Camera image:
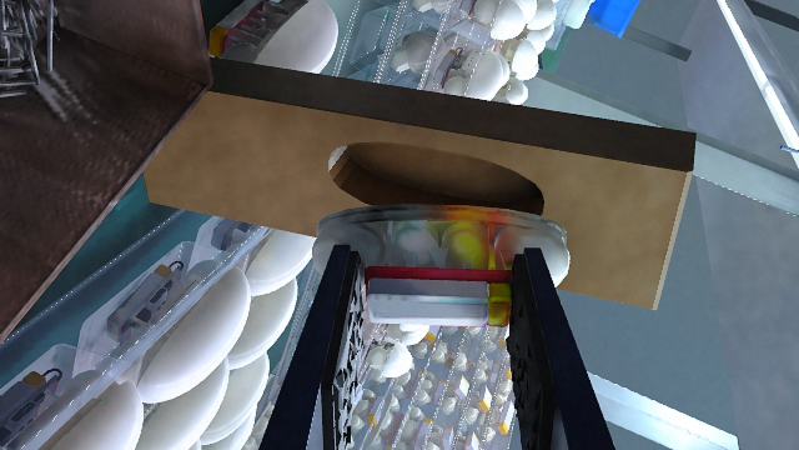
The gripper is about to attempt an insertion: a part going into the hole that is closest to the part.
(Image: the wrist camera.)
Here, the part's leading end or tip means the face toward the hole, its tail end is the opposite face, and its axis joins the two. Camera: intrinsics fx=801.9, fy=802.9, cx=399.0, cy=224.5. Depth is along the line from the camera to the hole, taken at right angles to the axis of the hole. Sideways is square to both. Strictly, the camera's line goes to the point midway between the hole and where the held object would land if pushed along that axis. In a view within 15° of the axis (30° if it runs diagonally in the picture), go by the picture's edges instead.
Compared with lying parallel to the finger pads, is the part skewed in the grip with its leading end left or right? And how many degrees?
Right, 1.3 degrees
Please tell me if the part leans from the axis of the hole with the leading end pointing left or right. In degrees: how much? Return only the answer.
Left, 17.4 degrees
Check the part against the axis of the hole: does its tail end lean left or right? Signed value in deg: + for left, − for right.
-17.4
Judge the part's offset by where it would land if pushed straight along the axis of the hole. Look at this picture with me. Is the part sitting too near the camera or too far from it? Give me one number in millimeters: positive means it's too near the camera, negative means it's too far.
+11.4 mm
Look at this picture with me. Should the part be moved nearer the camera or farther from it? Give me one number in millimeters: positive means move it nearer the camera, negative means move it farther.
-11.4 mm
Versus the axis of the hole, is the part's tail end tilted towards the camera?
No
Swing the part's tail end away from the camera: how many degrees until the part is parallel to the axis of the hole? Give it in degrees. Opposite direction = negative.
-3.6
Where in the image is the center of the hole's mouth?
(432,186)
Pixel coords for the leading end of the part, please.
(440,236)
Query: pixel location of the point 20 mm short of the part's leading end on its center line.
(438,301)
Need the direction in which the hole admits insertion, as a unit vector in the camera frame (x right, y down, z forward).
[0.32, -0.57, 0.76]
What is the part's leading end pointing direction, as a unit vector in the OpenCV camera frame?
[0.06, -0.72, 0.69]
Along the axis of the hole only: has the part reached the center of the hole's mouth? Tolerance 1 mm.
No
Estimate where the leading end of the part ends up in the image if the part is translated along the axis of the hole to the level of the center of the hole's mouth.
(473,169)
